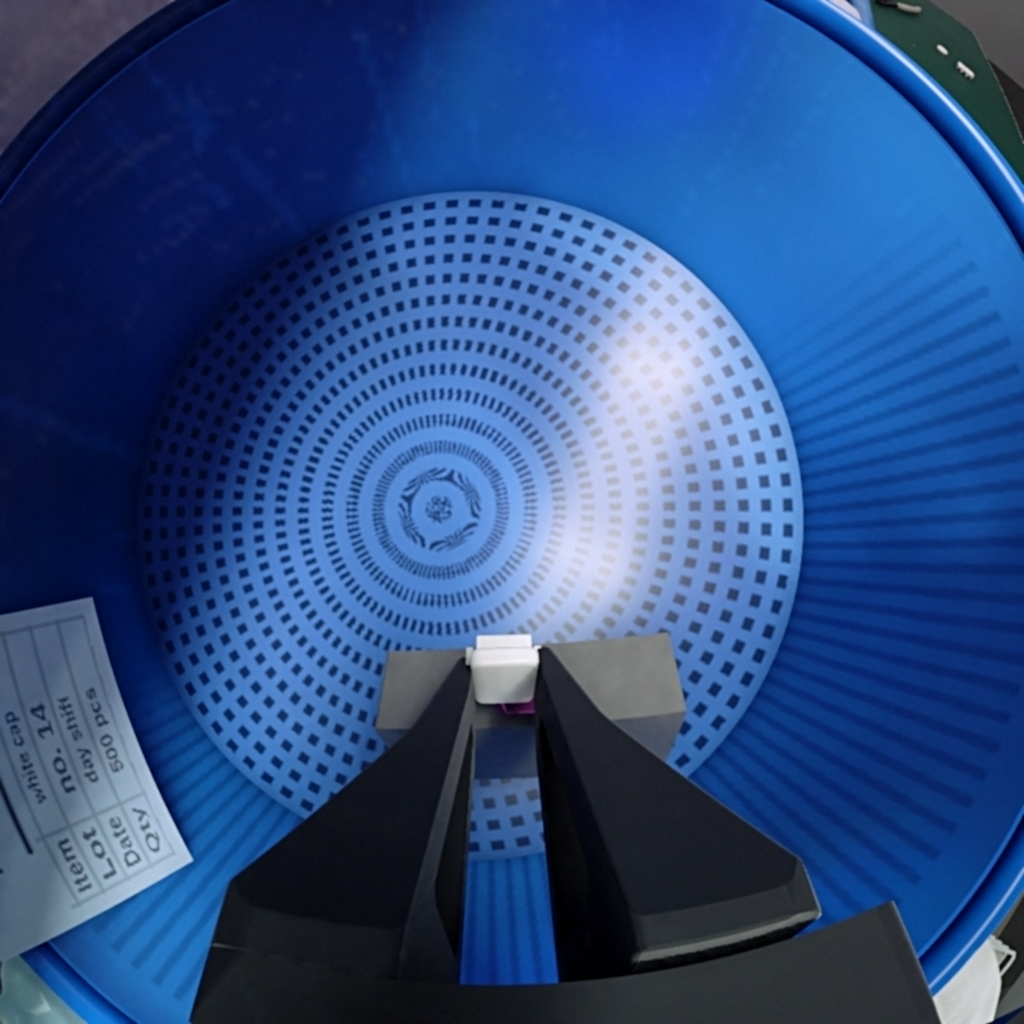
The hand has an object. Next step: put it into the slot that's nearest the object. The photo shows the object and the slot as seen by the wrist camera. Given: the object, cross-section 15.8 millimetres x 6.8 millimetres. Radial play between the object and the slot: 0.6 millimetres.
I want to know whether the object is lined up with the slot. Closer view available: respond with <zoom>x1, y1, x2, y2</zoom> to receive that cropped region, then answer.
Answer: <zoom>390, 530, 610, 750</zoom>
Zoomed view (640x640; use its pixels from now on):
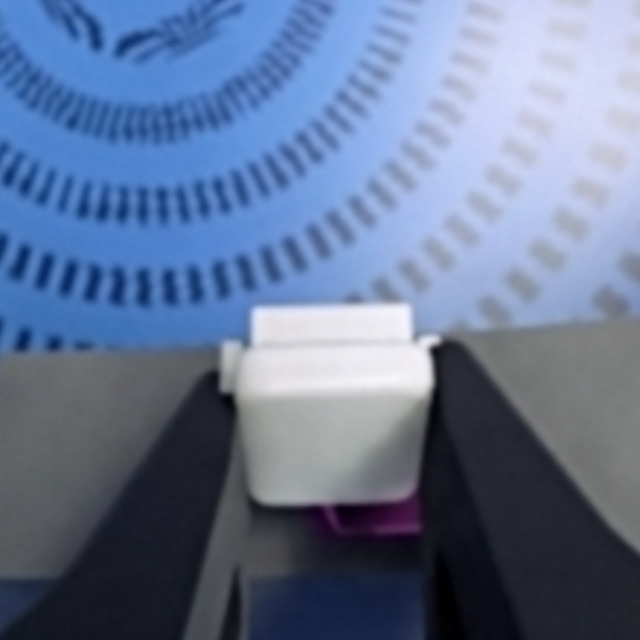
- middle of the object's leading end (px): [331, 469]
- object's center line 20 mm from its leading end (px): [332, 368]
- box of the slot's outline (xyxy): [319, 444, 519, 534]
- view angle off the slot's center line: 28.4°
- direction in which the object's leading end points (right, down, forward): [-0.02, 0.66, 0.75]
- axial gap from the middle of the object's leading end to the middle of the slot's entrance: 4.9 mm
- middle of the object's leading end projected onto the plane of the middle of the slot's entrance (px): [338, 496]
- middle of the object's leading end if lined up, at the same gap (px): [415, 462]
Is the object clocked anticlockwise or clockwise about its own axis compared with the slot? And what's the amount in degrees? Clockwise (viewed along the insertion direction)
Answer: anticlockwise, 1.8°
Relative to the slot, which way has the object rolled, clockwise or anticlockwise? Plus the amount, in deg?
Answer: anticlockwise, 1.8°
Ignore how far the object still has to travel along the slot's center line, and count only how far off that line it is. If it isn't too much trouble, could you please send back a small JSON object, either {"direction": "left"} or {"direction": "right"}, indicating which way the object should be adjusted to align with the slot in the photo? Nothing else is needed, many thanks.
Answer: {"direction": "right"}
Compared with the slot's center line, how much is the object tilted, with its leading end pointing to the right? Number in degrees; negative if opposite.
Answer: -5.5
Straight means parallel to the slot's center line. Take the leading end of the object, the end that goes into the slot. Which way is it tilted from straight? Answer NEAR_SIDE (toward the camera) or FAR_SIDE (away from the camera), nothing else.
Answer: FAR_SIDE
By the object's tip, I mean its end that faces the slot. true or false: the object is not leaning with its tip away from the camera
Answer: false
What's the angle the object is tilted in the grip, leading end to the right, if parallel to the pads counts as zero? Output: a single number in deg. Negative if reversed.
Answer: +0.1
